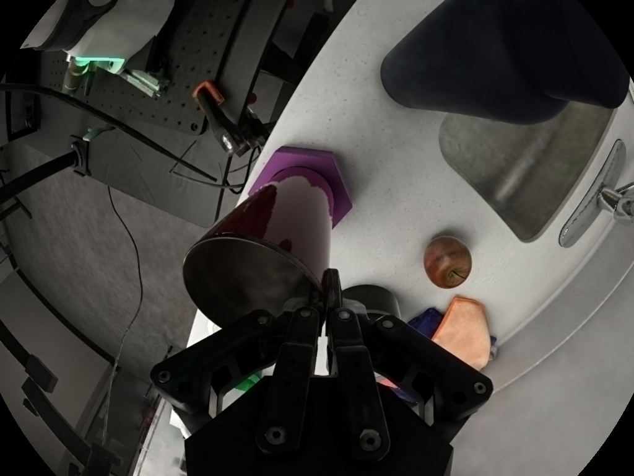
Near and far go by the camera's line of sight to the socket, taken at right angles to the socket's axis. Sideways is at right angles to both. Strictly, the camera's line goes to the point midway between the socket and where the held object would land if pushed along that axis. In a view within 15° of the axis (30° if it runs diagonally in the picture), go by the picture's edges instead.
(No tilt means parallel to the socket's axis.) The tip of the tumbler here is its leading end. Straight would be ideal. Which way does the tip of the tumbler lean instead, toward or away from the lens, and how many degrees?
Toward the lens, 3.2°
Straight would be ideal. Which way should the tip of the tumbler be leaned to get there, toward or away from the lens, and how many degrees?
Away from the lens, 3.2°
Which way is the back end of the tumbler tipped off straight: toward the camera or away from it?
The back end is tipped away from the camera.
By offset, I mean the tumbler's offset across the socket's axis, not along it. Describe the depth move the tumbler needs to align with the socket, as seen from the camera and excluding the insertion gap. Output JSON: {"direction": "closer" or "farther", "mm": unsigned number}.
{"direction": "farther", "mm": 3.3}
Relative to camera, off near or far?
Near
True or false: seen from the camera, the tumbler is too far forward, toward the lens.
True
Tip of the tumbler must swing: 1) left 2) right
1
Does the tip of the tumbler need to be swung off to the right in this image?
No.
